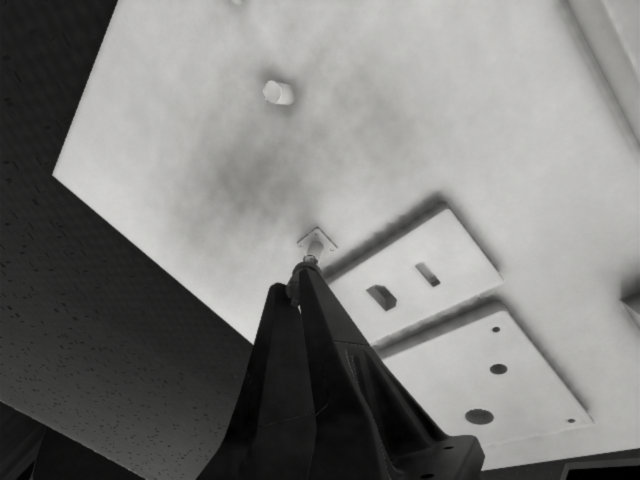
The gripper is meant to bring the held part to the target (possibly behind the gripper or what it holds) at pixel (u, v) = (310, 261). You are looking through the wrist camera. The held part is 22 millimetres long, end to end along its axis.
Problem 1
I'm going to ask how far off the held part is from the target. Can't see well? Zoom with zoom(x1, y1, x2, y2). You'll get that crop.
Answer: zoom(250, 240, 350, 340)
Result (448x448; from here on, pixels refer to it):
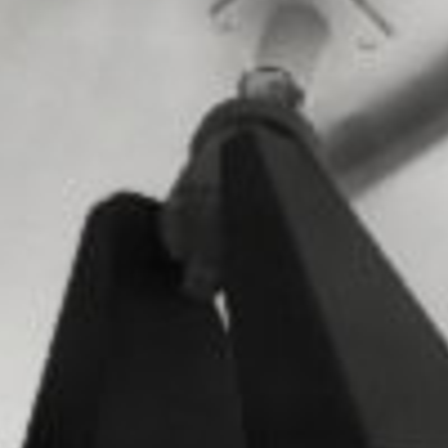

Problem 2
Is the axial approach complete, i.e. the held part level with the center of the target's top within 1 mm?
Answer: no
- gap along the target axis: 8.3 mm
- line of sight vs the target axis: 34.6°
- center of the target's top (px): [272, 95]
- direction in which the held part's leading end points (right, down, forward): [0.20, -0.44, 0.88]
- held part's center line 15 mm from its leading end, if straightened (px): [225, 239]
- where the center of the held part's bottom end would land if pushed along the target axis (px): [277, 111]
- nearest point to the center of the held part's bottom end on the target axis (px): [255, 135]
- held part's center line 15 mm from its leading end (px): [223, 237]
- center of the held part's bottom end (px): [261, 151]
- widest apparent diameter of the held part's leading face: 135 px
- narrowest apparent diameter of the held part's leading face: 108 px
